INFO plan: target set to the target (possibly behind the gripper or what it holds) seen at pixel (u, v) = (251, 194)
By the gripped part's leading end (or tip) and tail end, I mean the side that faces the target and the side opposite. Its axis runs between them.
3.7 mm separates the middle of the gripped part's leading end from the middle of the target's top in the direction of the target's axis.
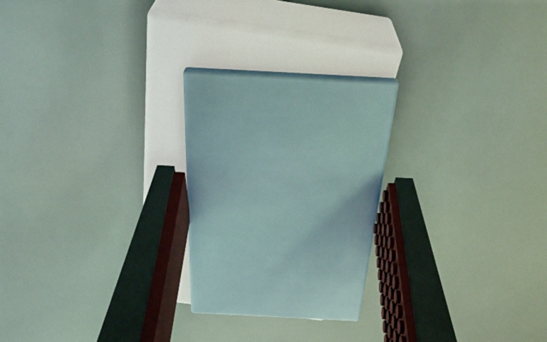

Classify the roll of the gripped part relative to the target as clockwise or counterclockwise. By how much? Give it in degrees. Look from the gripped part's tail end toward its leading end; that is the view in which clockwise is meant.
6° counterclockwise
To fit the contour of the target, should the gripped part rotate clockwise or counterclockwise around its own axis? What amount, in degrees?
6° clockwise
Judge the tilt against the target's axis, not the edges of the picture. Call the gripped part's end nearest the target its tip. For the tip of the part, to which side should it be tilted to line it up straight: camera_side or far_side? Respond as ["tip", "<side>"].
["tip", "camera_side"]
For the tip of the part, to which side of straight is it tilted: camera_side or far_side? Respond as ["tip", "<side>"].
["tip", "far_side"]
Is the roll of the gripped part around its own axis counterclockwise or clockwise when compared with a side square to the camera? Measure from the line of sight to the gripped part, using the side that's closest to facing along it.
clockwise
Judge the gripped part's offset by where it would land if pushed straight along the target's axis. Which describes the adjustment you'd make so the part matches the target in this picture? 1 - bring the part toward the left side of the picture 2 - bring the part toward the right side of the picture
1
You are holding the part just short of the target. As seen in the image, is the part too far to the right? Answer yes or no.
Yes
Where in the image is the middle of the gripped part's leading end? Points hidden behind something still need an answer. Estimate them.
[282, 205]
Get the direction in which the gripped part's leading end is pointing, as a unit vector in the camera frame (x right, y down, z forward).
[0.02, -0.51, 0.86]
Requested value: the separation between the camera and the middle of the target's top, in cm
17.6 cm
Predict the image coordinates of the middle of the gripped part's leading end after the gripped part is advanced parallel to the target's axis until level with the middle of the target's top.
[282, 198]
